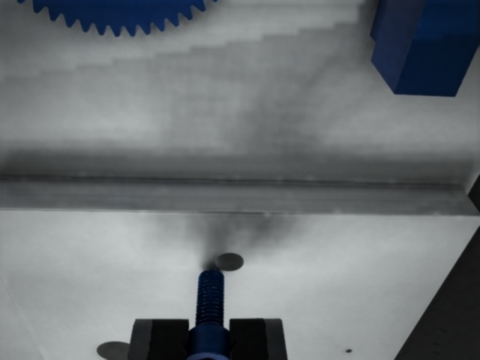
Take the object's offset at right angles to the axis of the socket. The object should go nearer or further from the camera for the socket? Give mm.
Nearer, 4 mm.
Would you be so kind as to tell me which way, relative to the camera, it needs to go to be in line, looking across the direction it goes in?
Toward the camera
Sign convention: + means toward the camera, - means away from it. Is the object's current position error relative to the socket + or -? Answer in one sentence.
The error is -.
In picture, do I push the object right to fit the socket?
Yes
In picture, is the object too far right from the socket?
No
